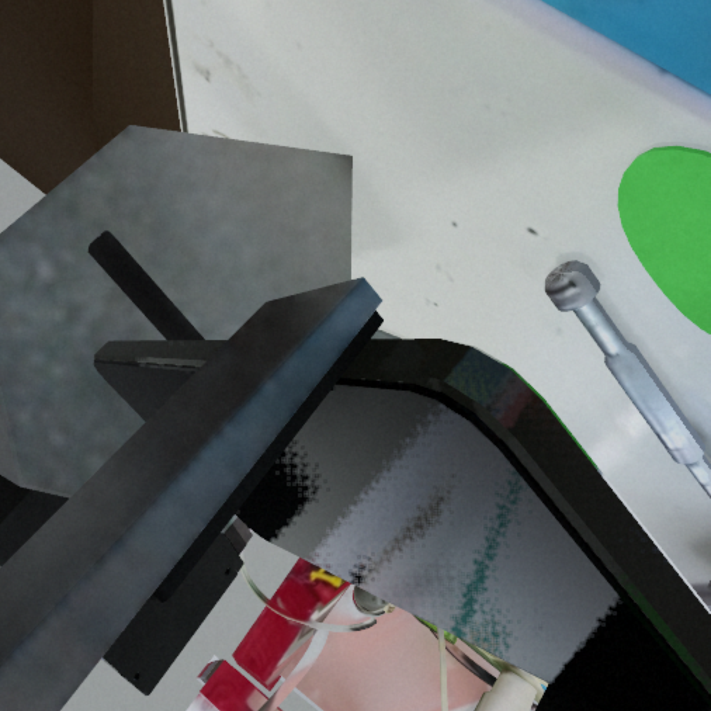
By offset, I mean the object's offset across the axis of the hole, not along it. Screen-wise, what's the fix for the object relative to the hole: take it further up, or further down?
Take it further up on the screen.
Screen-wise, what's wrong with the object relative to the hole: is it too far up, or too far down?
It's too far down on the screen.
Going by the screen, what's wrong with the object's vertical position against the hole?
It's low
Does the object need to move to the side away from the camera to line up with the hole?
Yes
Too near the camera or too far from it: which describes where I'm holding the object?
Too near the camera.
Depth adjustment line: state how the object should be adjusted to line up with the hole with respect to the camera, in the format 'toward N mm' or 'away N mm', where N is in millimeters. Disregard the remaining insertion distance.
away 6.3 mm
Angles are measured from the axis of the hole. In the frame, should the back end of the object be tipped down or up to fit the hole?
up
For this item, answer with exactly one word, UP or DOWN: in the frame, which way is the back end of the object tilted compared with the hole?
DOWN
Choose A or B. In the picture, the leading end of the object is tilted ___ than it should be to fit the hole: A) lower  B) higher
B
